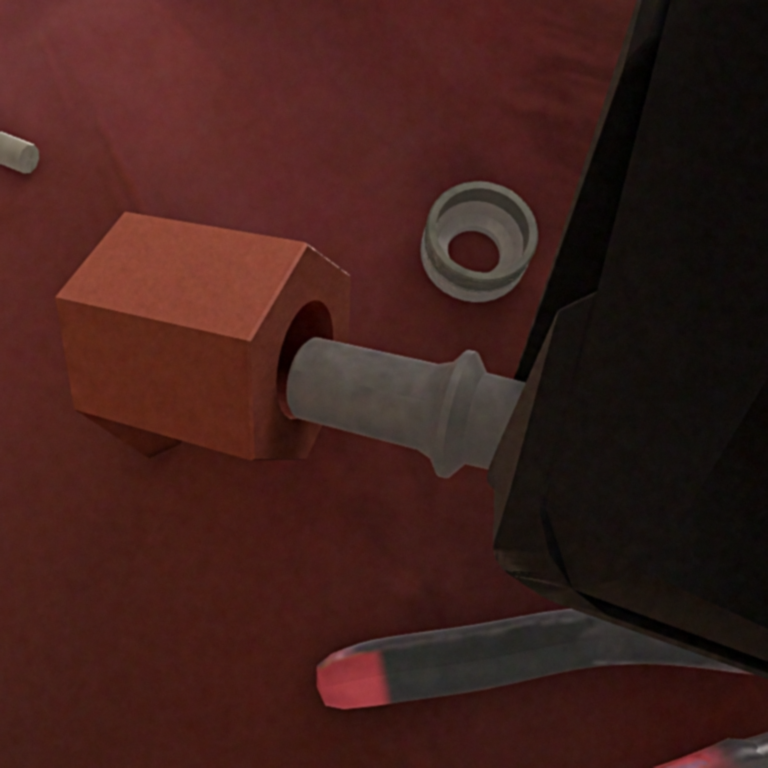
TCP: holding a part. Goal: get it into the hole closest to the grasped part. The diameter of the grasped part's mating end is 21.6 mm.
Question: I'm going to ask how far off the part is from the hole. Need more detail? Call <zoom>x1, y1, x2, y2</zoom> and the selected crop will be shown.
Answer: <zoom>240, 190, 620, 570</zoom>
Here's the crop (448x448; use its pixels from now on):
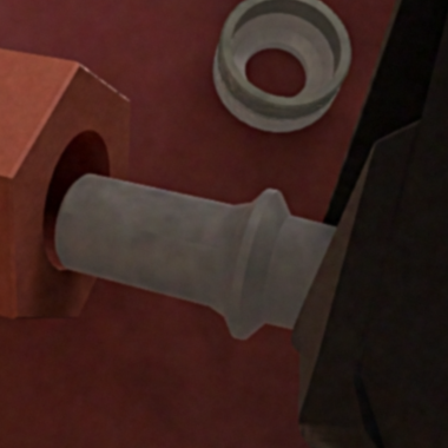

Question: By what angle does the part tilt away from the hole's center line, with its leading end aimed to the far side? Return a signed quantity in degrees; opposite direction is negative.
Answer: -1

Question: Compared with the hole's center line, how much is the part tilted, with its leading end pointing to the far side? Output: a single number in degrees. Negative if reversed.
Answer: -1

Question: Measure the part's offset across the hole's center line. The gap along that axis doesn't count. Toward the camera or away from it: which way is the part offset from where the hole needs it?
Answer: Toward

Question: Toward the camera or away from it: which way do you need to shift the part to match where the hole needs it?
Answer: Away
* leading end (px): (75, 220)
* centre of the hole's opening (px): (78, 200)
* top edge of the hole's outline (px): (95, 131)
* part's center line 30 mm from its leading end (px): (246, 261)
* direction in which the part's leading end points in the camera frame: [-0.93, -0.22, 0.30]
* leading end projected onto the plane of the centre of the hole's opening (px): (65, 218)
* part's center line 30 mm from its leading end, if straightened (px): (246, 261)
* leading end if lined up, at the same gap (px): (88, 202)
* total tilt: 1°
